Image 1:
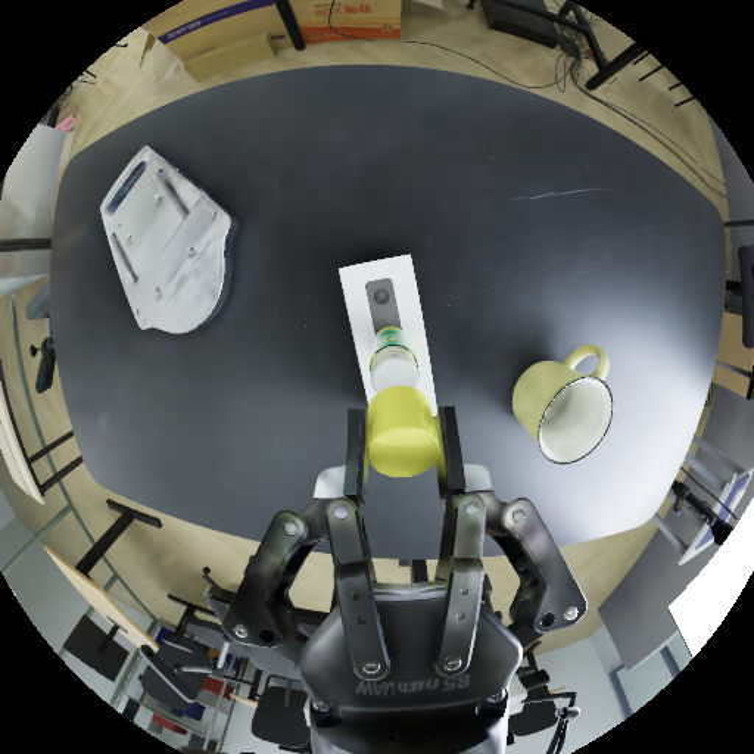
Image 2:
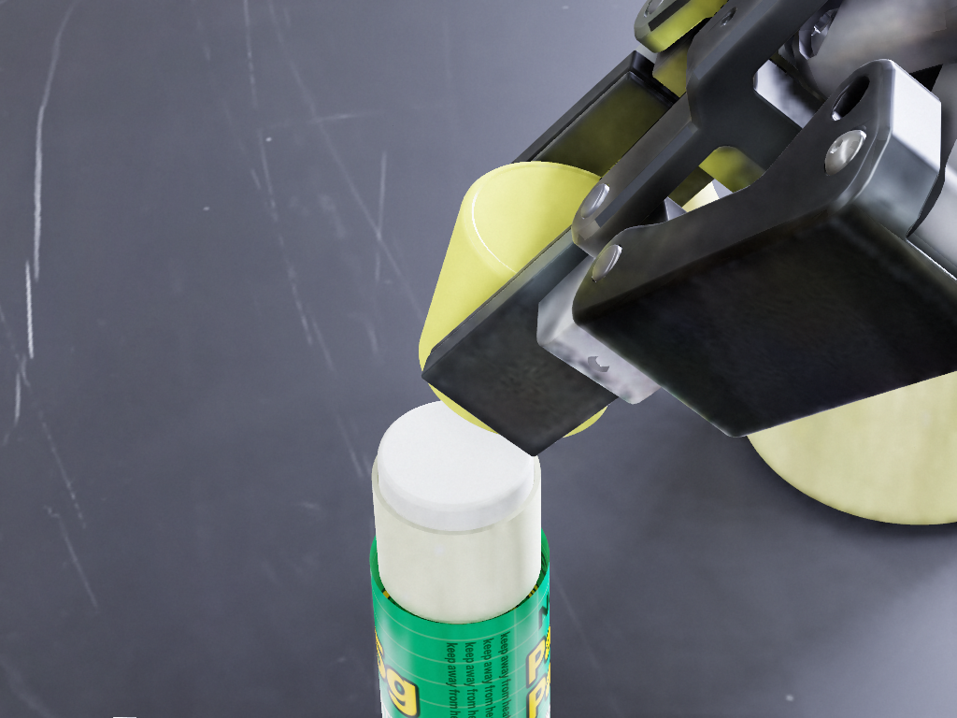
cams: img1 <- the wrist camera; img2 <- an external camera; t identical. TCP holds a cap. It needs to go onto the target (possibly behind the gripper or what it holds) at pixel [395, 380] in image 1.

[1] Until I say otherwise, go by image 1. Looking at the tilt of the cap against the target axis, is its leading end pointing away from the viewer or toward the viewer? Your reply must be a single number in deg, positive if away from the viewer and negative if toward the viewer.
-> -14

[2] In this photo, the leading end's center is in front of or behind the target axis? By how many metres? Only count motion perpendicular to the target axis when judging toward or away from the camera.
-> Behind, 0.010 m
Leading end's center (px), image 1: [399, 411]
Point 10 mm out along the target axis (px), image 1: [395, 386]
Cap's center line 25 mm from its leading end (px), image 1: [403, 448]
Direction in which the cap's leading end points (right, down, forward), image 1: [0.00, -0.52, 0.85]
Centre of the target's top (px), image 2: [455, 451]
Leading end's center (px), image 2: [515, 367]
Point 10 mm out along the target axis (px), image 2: [453, 405]
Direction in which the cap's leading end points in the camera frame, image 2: [-0.22, 0.69, 0.68]
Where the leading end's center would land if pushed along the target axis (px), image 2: [517, 454]
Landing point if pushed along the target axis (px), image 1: [397, 397]
